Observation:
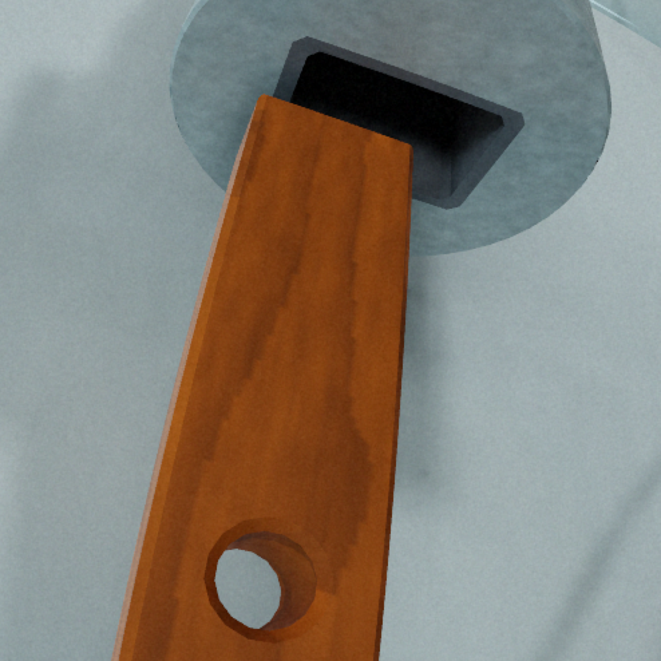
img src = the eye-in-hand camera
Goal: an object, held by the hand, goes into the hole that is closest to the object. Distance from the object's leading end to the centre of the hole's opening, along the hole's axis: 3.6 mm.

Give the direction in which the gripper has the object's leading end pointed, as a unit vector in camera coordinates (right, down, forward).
[0.11, -0.74, 0.66]

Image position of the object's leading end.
(323, 148)

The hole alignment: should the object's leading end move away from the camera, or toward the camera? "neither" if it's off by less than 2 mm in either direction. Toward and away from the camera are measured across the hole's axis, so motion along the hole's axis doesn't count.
neither

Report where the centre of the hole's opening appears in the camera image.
(385, 132)

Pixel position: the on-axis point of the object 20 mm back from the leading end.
(294, 318)

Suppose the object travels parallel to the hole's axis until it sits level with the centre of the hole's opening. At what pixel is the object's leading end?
(328, 123)

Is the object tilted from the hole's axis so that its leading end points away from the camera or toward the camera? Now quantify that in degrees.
3° away

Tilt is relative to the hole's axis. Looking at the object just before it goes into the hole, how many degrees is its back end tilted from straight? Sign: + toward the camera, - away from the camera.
+3°

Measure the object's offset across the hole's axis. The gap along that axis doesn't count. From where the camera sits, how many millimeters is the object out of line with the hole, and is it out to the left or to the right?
6 mm, to the left

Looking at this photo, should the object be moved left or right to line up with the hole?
It should be moved right.

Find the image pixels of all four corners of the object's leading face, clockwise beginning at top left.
(261, 87), (416, 141), (377, 201), (236, 155)

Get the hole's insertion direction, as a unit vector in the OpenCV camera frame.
[0.14, -0.78, 0.62]

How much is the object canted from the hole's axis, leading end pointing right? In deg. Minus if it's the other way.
-1

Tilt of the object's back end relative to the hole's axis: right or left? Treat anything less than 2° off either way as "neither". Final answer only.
neither

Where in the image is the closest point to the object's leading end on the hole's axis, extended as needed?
(382, 158)
